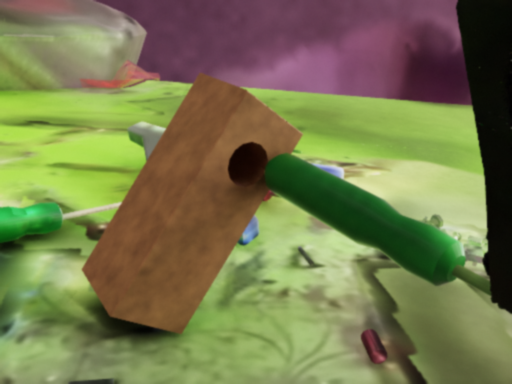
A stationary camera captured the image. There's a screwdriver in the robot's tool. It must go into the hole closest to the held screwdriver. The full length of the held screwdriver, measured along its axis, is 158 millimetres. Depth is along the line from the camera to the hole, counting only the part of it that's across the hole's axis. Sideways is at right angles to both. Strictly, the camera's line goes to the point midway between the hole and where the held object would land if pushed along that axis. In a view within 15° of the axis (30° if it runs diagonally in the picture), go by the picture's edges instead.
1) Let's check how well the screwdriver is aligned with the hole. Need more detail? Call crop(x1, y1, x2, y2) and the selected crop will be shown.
crop(190, 70, 410, 290)
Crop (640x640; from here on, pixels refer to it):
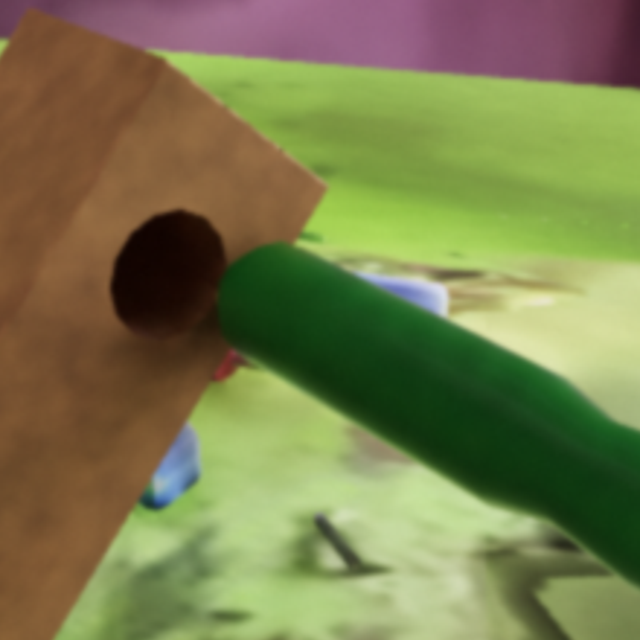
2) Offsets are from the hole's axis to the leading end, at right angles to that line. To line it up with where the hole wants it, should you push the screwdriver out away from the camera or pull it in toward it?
Pull in
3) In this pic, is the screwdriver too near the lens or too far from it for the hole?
Too far
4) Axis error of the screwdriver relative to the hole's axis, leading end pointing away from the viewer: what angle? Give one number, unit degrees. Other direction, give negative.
-1
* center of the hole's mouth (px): (169, 275)
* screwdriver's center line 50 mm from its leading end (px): (509, 431)
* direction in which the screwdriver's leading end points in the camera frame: [-0.57, -0.36, 0.74]
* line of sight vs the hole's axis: 39°
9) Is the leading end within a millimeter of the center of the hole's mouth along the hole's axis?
yes
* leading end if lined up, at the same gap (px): (171, 277)
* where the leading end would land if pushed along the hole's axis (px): (243, 286)
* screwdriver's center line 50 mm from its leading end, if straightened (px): (503, 430)
